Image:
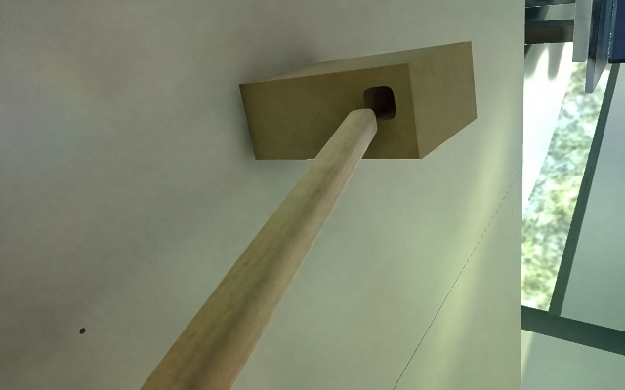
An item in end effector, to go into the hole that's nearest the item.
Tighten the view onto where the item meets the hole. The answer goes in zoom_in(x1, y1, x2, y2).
zoom_in(280, 40, 440, 200)
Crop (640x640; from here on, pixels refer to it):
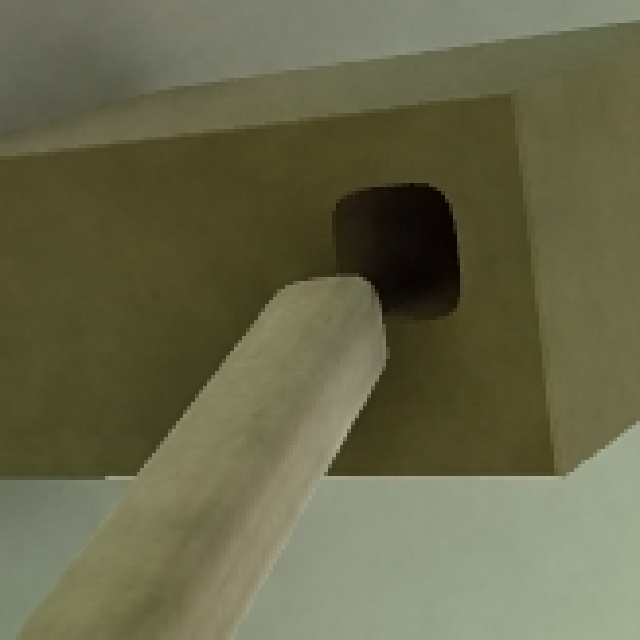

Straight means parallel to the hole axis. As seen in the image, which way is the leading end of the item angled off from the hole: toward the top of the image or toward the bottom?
top

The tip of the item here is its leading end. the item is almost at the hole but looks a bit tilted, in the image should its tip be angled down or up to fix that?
its tip should be angled down.
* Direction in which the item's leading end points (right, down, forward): [0.29, -0.43, 0.86]
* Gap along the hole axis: 3.6 mm

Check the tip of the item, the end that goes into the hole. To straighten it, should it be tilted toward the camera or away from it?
Toward the camera

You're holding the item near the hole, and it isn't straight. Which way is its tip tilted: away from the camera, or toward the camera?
away

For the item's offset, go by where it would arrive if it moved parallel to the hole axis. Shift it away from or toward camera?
Toward
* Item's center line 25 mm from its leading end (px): (248, 455)
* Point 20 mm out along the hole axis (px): (248, 322)
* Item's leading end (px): (332, 327)
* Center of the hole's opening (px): (396, 254)
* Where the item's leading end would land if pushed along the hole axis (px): (356, 315)

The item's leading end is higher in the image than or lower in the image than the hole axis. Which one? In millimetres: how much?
2.7 mm lower

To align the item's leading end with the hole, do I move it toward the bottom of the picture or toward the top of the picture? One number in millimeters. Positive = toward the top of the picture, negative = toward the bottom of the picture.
2.7
